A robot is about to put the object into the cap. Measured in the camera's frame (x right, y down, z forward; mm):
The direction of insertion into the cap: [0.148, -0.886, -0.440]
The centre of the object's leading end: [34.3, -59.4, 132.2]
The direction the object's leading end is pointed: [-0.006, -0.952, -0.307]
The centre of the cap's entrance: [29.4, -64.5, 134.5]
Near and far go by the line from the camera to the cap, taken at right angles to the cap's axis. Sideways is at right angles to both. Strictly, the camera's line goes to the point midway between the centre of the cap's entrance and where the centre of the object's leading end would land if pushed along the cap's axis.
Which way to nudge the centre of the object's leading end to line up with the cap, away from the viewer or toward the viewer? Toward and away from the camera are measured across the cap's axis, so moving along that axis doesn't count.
away

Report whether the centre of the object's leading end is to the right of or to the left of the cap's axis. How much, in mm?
right, 6.1 mm

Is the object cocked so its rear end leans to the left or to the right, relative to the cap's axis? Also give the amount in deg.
right, 10°

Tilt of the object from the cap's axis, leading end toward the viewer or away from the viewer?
away
